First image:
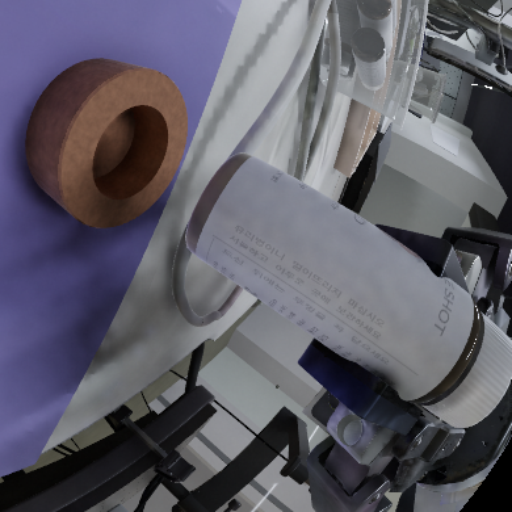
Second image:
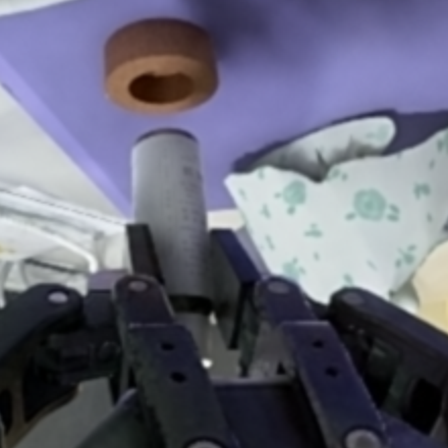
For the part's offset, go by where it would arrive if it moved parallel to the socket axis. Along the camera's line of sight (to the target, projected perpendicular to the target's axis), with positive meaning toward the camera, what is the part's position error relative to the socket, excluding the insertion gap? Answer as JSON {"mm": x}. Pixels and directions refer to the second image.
{"mm": 2.0}

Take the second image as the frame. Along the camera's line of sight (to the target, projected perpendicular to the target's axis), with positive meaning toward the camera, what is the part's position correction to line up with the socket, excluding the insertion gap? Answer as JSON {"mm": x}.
{"mm": -2.0}

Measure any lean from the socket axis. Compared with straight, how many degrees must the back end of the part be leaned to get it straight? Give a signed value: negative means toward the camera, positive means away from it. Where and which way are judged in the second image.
+9°

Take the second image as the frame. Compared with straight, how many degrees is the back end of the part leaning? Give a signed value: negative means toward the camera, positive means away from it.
-9°
